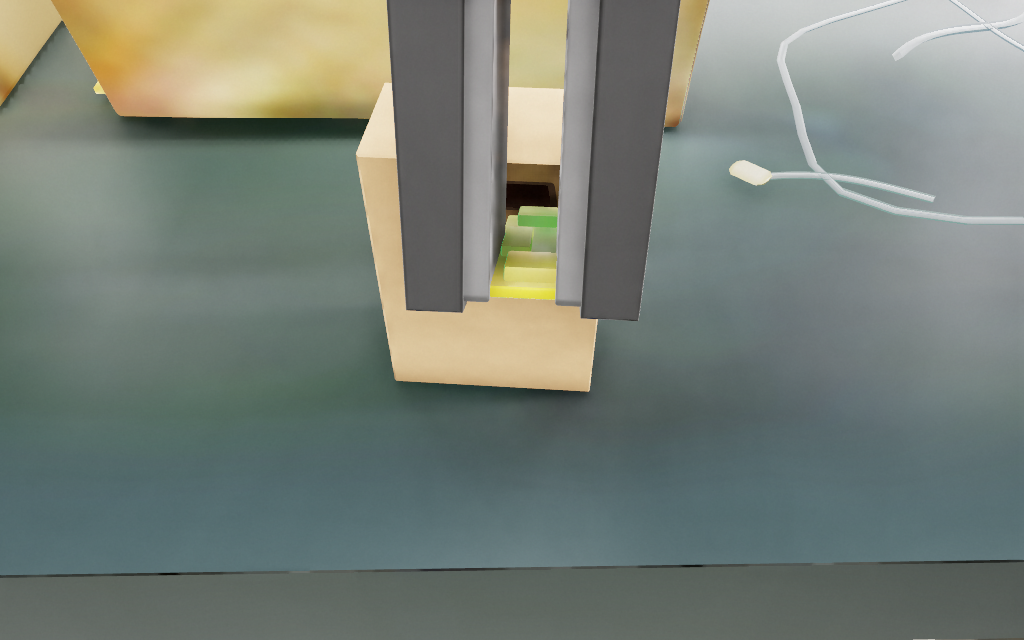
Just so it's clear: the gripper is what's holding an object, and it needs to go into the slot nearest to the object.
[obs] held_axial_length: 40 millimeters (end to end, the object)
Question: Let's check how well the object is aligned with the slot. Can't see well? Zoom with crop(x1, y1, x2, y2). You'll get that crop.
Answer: crop(400, 160, 640, 400)
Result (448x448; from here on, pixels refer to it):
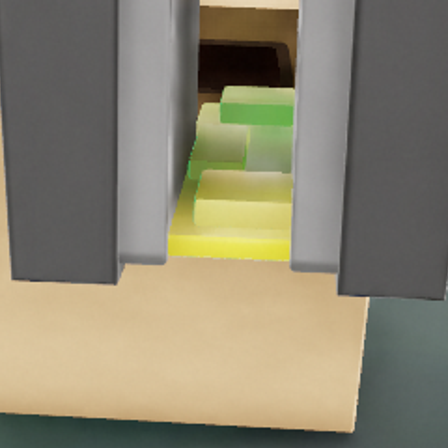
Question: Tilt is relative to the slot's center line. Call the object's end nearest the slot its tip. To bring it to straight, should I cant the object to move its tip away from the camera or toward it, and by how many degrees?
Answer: Tip toward the camera, 25°
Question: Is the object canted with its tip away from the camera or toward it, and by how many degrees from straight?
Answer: Tip away from the camera, 25°
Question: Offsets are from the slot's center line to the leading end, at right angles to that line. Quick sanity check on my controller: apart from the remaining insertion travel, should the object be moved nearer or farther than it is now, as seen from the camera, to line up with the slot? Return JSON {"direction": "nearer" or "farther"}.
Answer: {"direction": "nearer"}
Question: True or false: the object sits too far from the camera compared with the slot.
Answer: True
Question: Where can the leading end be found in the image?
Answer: (250, 103)
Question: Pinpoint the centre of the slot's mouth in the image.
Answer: (224, 67)
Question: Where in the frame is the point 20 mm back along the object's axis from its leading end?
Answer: (241, 157)
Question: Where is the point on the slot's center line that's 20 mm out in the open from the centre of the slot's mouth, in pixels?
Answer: (207, 216)
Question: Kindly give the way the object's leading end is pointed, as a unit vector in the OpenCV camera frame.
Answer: [0.06, -0.34, 0.94]
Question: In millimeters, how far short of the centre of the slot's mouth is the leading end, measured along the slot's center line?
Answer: 1.5 mm
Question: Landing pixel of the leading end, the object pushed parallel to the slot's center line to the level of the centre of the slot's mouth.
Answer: (251, 93)
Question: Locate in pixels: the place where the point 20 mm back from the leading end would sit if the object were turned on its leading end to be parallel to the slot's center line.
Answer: (237, 255)
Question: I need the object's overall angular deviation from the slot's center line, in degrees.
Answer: 25
